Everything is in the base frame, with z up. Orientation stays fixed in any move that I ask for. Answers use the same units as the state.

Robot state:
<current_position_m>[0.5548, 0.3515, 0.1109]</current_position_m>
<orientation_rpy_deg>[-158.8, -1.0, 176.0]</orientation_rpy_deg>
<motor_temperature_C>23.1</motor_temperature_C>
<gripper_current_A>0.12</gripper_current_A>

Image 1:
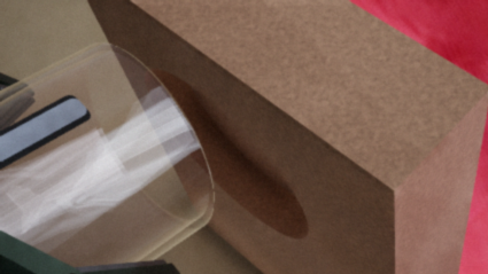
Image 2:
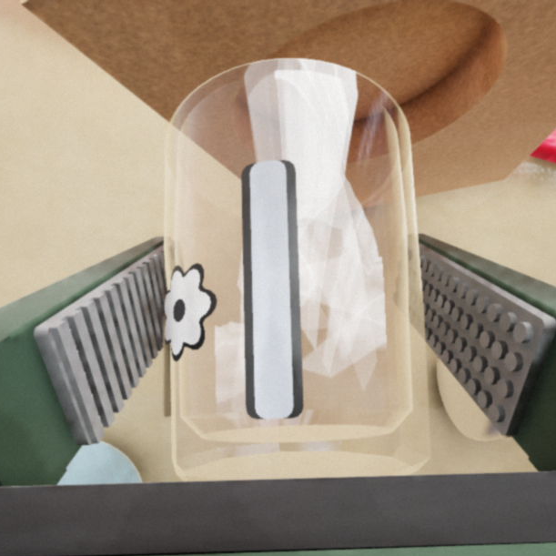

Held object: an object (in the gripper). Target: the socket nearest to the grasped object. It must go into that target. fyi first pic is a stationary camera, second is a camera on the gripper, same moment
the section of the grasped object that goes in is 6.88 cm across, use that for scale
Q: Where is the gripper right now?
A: [0.5548, 0.3515, 0.1109]
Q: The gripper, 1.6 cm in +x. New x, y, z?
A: [0.5708, 0.3515, 0.1109]
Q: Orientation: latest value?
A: [-158.8, -1.0, 176.0]
